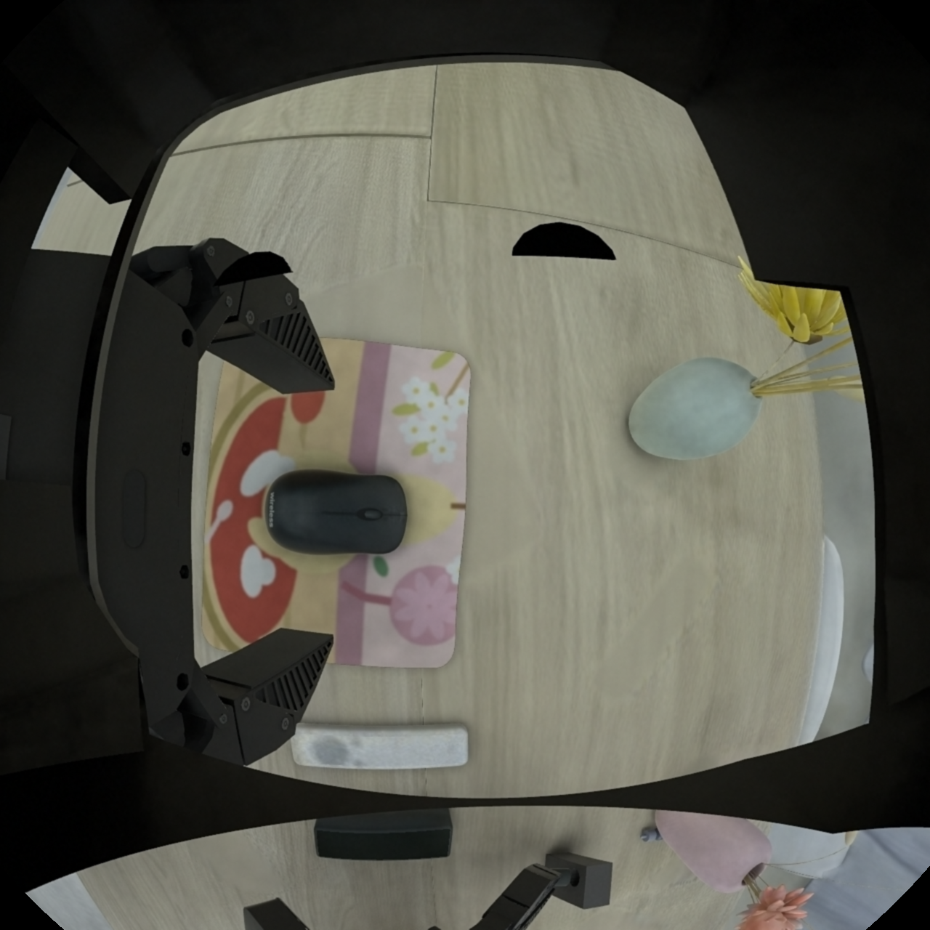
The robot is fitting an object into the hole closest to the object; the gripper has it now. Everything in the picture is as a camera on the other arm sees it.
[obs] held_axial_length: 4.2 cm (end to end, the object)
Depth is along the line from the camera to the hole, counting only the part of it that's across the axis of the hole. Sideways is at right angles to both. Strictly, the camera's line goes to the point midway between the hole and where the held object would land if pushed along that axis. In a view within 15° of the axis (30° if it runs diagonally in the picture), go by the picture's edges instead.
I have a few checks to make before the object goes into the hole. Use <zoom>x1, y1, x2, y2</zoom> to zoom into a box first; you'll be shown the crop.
<zoom>540, 830, 640, 930</zoom>
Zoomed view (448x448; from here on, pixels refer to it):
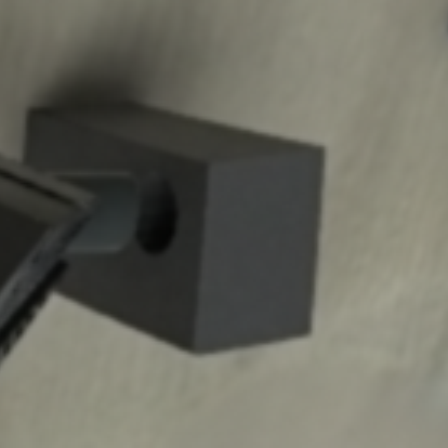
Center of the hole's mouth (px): [154, 214]
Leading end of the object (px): [126, 211]
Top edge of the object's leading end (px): [131, 172]
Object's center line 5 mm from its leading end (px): [103, 210]
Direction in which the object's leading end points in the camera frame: [0.98, 0.20, -0.09]
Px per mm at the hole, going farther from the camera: 2.4
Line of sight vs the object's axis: 72 degrees
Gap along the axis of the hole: 7 mm
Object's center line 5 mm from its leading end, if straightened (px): [104, 214]
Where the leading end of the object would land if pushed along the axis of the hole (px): [159, 207]
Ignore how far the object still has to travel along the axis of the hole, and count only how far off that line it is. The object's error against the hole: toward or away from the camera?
Toward
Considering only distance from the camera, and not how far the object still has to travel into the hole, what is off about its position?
It is too close to the camera
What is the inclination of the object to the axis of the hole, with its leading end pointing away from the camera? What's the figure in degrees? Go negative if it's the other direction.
-9
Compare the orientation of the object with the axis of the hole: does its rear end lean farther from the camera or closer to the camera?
Farther
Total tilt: 13 degrees
